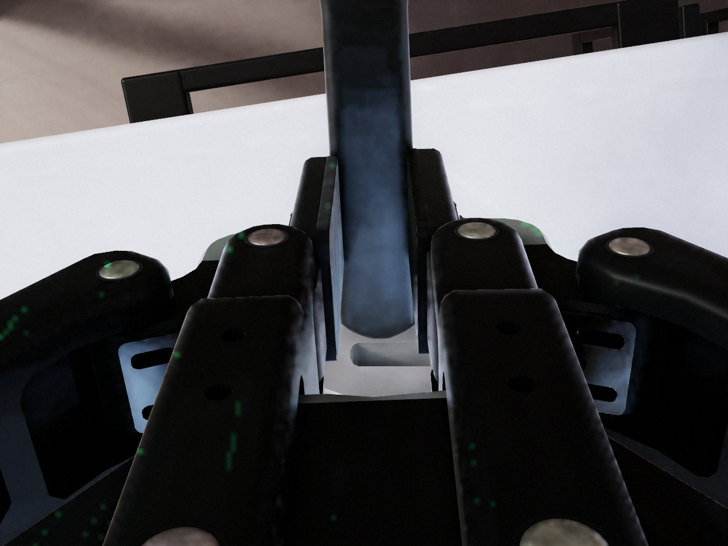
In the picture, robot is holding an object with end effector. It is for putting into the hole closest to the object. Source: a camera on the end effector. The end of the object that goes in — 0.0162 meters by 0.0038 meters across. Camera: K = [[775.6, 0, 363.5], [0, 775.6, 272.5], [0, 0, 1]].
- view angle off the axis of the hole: 56.5 degrees

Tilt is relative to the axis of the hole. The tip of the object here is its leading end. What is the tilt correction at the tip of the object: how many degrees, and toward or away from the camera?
1.6° toward the camera

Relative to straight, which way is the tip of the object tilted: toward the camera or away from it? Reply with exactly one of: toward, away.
away
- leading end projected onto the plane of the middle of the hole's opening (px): (379, 352)
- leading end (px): (379, 336)

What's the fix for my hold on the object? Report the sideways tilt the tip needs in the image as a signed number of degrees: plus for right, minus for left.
-3.0°

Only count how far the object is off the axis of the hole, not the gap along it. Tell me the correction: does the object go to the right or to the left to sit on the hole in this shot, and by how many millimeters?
To the right, 4.5 millimeters

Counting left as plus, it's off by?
4.5 mm
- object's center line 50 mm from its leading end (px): (369, 100)
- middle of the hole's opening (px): (400, 354)
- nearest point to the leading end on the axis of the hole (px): (401, 338)
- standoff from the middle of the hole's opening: 4.0 mm

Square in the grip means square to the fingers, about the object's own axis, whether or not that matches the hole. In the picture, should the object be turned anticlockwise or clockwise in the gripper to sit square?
anticlockwise

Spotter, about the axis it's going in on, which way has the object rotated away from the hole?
Clockwise
